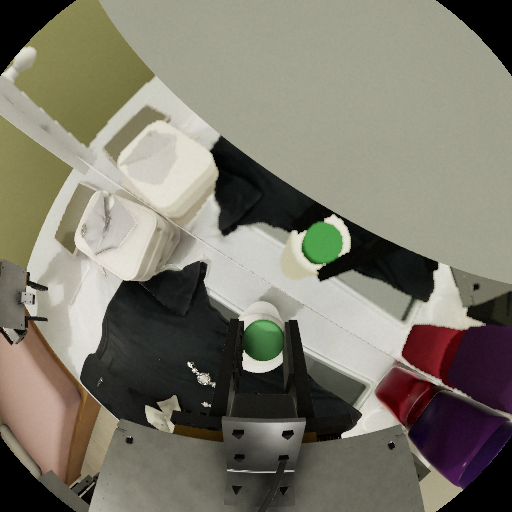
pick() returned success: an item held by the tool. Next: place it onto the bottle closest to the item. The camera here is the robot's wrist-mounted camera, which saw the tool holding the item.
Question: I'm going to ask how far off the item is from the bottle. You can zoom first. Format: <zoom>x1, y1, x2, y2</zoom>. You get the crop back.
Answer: <zoom>210, 280, 310, 380</zoom>
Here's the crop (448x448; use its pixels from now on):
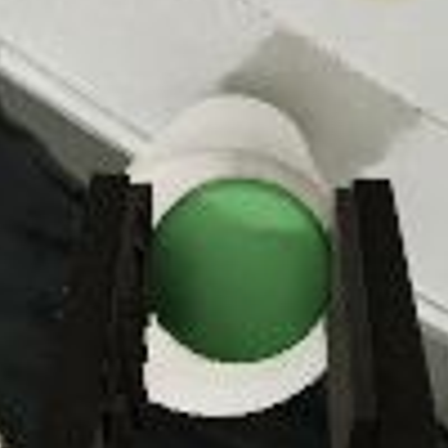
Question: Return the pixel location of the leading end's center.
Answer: (238, 255)
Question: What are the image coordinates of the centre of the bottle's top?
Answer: (216, 308)
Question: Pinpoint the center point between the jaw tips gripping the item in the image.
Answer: (238, 238)
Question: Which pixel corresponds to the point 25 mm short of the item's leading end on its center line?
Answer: (238, 273)
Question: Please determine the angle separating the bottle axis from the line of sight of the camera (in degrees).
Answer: 16°
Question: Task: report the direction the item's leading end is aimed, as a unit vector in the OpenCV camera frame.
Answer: [0.03, 0.25, 0.97]
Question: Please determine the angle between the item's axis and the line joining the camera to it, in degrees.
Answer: 7°
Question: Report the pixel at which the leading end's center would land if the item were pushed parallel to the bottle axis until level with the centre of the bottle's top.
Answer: (238, 234)
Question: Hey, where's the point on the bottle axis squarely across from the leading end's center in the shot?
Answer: (213, 334)
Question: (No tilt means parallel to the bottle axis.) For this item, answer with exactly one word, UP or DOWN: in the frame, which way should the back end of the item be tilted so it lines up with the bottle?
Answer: DOWN
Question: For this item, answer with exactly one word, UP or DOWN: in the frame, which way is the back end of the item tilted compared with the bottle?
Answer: UP
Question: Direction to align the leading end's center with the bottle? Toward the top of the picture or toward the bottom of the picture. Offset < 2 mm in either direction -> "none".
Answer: down
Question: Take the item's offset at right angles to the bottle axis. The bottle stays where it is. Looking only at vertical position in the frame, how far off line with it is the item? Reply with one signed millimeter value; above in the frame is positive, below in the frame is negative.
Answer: +16 mm
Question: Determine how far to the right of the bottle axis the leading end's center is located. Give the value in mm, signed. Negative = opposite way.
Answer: 5
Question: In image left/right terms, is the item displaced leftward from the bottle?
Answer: No
